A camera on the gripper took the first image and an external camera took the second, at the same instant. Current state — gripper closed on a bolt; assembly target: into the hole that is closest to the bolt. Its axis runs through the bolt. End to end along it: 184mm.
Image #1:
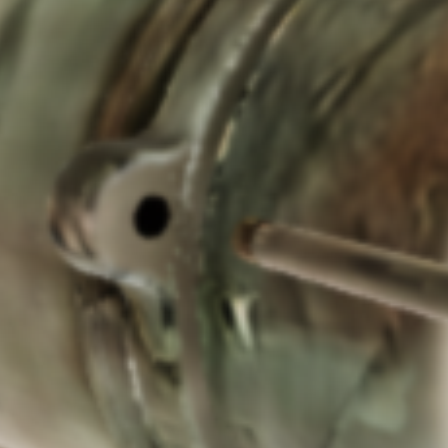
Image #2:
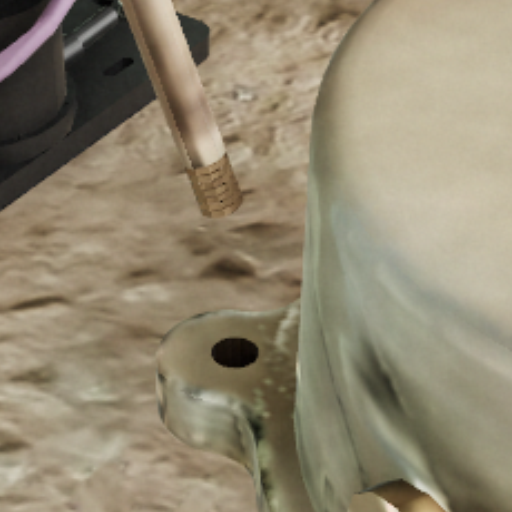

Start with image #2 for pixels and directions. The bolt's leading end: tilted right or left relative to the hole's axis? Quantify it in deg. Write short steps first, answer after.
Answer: Leading end at (223, 208)
20 mm back along its center line: (168, 62)
If it were straight, that would be at (224, 62)
The difference has a component of 55.8 px left
At about 9.05 px/mm, that's 55.8 / 9.05 = 6.2 mm
Its rear end leans asin(6.2 / 20) = 18° that way, so its leading end points right
=> 18° right

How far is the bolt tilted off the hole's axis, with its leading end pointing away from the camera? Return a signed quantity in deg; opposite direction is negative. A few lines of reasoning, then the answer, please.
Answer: If it were straight, the bolt would be seen about 54° from end-on
It's seen about 61° from end-on
Its rear end leans 61 - 54 = 7° farther from the camera, so its leading end points closer to the camera
=> -7

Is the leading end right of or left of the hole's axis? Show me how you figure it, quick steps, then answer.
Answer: Leading end at (223, 208), hole at (234, 352)
Gap along the axis ≈ 21.9 mm
Pushed straight in, it lands at (222, 348)
Its miss has a component of 12.6 px left
Scale that way ≈ 8.07 px/mm
Offset = 12.6 / 8.07 = 1.6 mm
=> left

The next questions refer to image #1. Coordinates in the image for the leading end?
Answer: (249, 238)

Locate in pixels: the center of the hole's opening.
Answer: (151, 216)

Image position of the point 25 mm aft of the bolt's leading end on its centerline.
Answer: (330, 261)

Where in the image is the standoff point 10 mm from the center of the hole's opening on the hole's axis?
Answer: (199, 228)

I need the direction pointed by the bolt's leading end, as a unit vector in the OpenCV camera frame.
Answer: [-0.53, -0.02, 0.85]

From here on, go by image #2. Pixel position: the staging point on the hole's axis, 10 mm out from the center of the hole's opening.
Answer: (235, 290)

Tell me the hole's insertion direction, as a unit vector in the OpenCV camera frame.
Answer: [0.12, 0.74, 0.66]

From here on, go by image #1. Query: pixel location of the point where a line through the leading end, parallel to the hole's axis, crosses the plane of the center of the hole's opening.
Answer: (141, 212)
